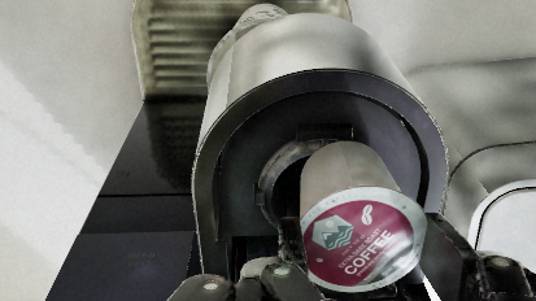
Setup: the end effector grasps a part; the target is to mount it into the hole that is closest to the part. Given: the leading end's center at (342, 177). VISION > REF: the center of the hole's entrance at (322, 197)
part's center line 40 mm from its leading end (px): (358, 235)
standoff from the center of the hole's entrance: 1.1 mm
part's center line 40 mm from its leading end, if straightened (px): (359, 235)
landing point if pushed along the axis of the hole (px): (342, 176)

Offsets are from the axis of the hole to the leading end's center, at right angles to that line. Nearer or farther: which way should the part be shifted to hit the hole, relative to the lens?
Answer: Farther

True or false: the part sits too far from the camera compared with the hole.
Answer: False

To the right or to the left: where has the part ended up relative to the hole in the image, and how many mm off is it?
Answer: To the right, 11.0 mm

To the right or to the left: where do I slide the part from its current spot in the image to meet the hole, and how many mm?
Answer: To the left, 11.0 mm
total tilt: 1 degree
